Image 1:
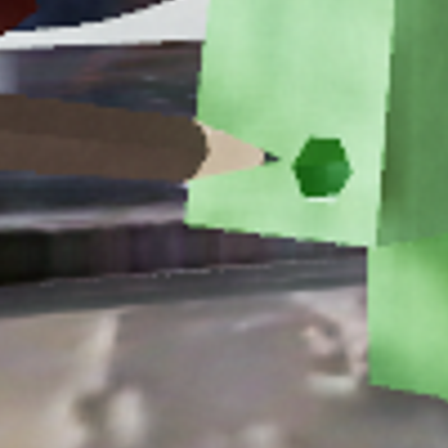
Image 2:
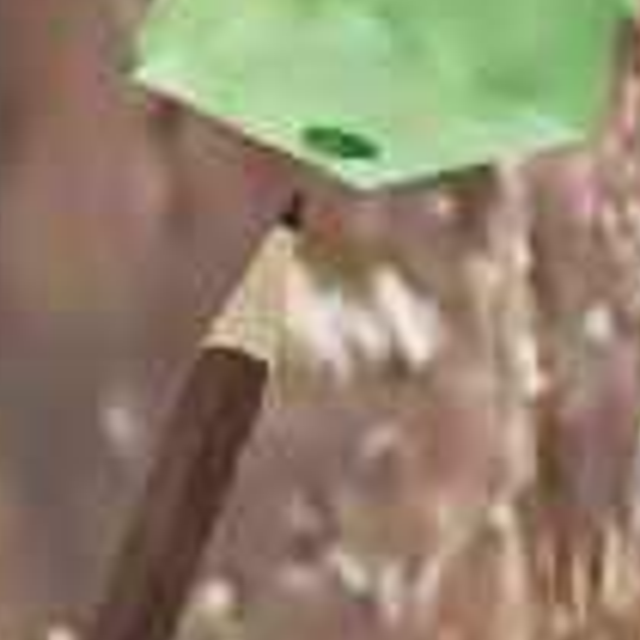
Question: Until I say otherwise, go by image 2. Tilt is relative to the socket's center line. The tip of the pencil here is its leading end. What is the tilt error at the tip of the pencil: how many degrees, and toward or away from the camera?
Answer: 6° away from the camera
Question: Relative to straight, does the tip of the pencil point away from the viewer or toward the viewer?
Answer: away
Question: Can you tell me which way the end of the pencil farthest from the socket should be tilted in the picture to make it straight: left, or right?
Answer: Right
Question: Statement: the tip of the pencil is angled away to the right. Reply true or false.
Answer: true
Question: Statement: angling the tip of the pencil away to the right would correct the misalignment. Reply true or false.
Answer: false
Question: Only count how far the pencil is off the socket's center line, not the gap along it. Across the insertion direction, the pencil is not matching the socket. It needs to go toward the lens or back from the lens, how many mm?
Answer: Back from the lens, 2.0 mm.
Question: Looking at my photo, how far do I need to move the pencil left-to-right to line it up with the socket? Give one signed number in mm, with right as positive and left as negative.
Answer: +1.7 mm
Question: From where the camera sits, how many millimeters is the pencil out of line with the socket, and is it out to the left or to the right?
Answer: 1.7 mm, to the left
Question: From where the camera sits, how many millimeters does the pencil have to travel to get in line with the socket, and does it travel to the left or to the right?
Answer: 1.7 mm, to the right
